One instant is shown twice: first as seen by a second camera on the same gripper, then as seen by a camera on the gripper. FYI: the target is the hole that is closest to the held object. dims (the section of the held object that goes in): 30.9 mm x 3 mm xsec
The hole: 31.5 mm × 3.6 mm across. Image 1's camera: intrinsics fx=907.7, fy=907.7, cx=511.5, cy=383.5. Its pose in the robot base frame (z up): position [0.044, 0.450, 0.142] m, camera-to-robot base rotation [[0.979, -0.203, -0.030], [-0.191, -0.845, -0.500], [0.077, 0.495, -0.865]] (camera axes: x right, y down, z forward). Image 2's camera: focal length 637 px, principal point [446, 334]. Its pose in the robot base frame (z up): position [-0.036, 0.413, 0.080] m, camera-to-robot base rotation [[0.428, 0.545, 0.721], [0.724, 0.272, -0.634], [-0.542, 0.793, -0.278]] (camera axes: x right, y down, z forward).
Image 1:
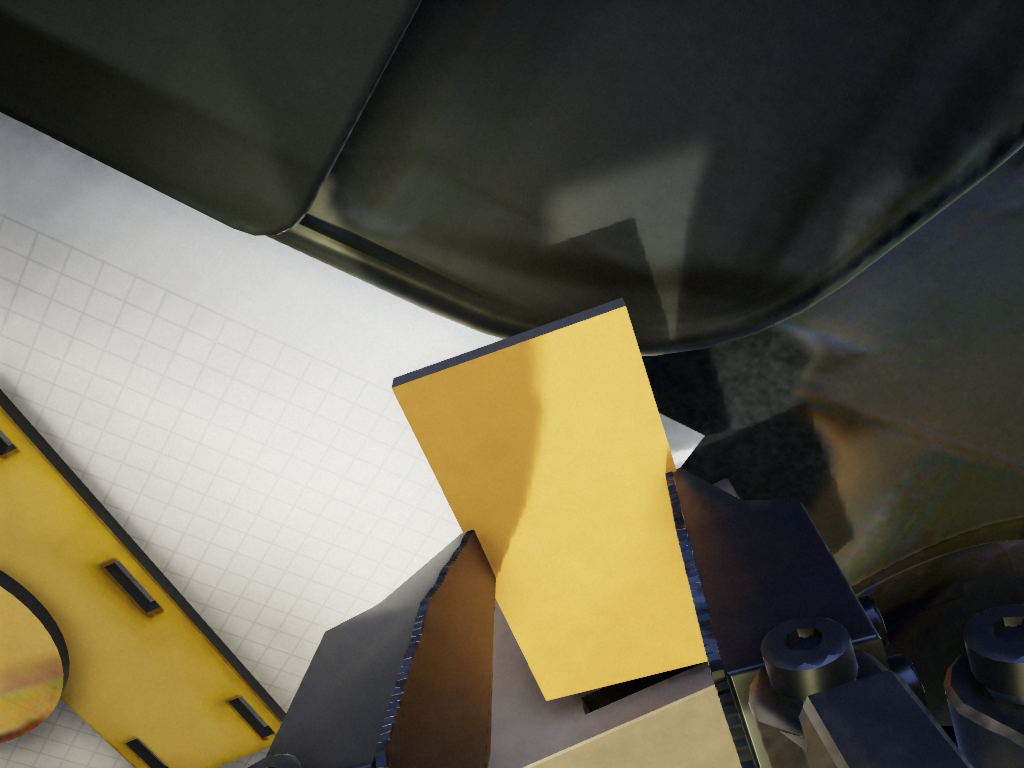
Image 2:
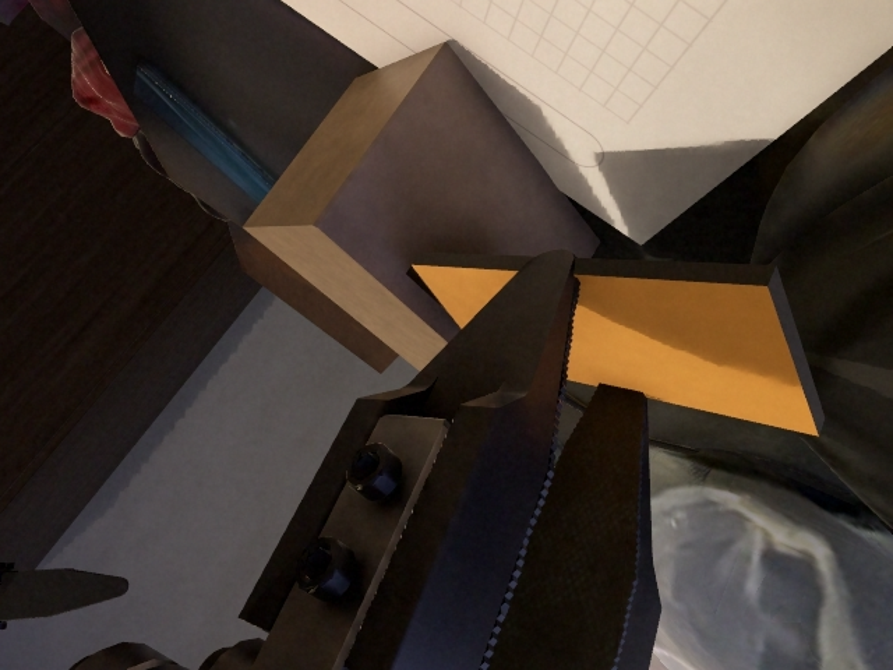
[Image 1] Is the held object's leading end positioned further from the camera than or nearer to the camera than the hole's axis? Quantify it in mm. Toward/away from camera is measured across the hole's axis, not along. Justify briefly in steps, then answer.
Image 1: leading end at [638, 674], hole at [670, 667]
Image 2: leading end at [453, 310], hole at [461, 314]
Let g be the gap along the axis, d the offset away from image 1's camera, and s the offset to the right in image 1
s ≈ -4.9 mm
In image 1 it looks 1.5 mm out along the axis: 0.67 g + 0.74 d + 0.02 s = 1.5
In image 2 it looks -0.4 mm across the axis (down is positive): -0.95 d + 0.33 s = -0.4
Solving: g = 3.8 mm, d = -1.3 mm
Answer: 1.3 mm nearer

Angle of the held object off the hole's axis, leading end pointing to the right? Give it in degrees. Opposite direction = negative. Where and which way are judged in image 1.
-7

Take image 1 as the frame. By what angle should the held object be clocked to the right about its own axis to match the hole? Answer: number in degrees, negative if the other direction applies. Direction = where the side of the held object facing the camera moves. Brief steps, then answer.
Across its leading end, its midline runs from [548, 700] to [731, 648]
Matched to the hole, that would run from [549, 704] to [729, 643]
So it's rolled about 4° to the left
Answer: 4

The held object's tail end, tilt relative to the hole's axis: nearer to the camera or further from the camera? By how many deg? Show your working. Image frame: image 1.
If it were straight, the held object would be seen about 42° from end-on
It's seen about 46° from end-on
Its tail end leans 46 - 42 = 4° further from the camera, so its leading end points nearer to the camera
Answer: 4° further

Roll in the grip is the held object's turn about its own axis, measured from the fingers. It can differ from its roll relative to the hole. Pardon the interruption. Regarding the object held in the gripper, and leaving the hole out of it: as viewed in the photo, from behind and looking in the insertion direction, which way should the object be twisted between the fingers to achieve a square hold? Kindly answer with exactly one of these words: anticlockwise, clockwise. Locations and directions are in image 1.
clockwise

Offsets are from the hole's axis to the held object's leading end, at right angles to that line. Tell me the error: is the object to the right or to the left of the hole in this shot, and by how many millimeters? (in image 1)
To the left, 4.9 millimeters

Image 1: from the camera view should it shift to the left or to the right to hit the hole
to the right
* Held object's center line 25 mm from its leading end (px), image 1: [592, 555]
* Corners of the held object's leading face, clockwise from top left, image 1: [547, 693], [728, 641], [733, 654], [549, 707]
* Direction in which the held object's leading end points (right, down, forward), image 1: [0.33, 0.84, 0.43]
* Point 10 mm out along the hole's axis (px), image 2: [493, 319]
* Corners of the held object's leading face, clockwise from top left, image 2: [414, 251], [494, 350], [487, 361], [405, 264]
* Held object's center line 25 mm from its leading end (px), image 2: [559, 326]
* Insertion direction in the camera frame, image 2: [-0.59, -0.12, 0.80]
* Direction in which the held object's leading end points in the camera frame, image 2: [-0.69, -0.13, 0.71]
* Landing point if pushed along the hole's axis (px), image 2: [442, 308]
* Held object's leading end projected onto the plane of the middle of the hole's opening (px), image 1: [647, 688]

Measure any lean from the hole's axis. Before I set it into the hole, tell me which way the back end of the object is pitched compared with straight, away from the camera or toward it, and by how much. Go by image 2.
Away from the camera by 8°
